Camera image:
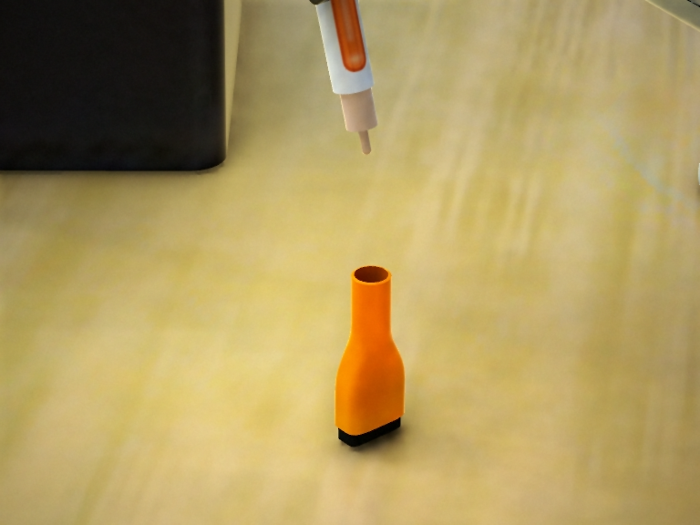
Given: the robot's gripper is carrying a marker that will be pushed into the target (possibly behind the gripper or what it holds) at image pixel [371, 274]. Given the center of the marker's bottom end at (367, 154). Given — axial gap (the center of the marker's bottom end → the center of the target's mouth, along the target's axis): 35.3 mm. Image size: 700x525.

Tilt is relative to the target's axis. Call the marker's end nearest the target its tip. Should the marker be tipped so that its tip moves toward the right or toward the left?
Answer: Its tip should move toward the left.

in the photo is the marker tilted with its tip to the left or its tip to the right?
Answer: right

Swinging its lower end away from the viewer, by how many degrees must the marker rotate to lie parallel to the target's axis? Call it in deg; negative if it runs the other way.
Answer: 8

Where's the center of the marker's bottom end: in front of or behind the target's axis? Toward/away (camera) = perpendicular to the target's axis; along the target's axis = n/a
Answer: in front

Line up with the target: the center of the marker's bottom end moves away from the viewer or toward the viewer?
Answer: away
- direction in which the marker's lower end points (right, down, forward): [0.18, 0.92, 0.34]
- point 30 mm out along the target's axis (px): (372, 168)
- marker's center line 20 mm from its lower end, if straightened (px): (368, 80)
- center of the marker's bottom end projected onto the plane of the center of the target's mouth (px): (366, 279)
